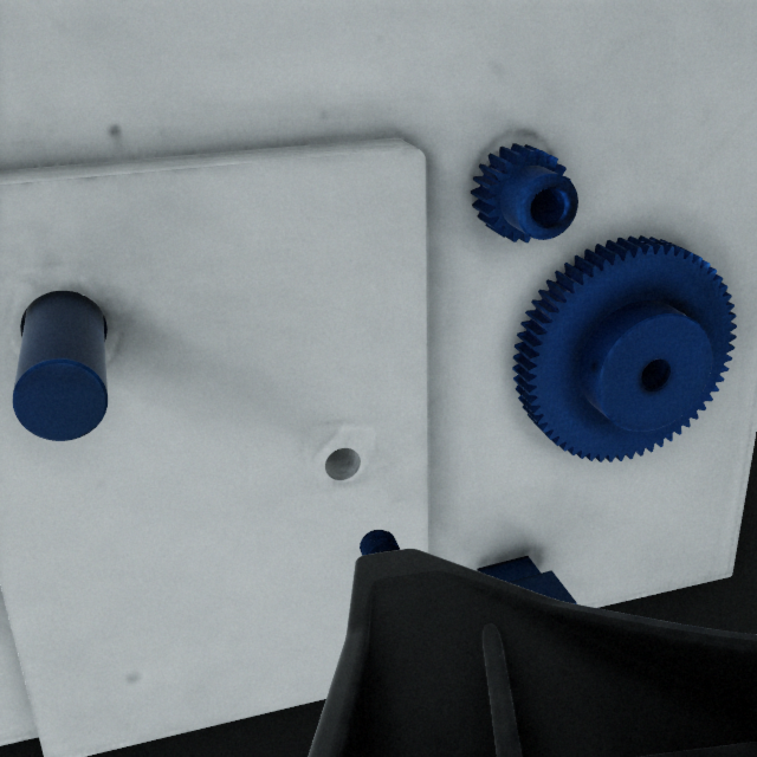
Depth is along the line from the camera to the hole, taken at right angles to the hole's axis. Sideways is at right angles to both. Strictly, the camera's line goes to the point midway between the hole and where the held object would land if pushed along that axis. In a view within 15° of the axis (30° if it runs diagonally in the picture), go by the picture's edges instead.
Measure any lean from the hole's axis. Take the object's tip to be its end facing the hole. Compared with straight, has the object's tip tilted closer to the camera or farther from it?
Farther from the camera.
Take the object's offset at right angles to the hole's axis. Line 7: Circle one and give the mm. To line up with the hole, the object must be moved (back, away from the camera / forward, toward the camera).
Forward, toward the camera, 2.7 mm
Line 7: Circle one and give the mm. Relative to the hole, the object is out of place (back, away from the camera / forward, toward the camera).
Back, away from the camera, 2.7 mm
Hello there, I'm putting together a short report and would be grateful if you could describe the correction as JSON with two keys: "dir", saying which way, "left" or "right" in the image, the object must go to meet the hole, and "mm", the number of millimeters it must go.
{"dir": "right", "mm": 1.4}
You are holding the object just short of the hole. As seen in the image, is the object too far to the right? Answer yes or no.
No
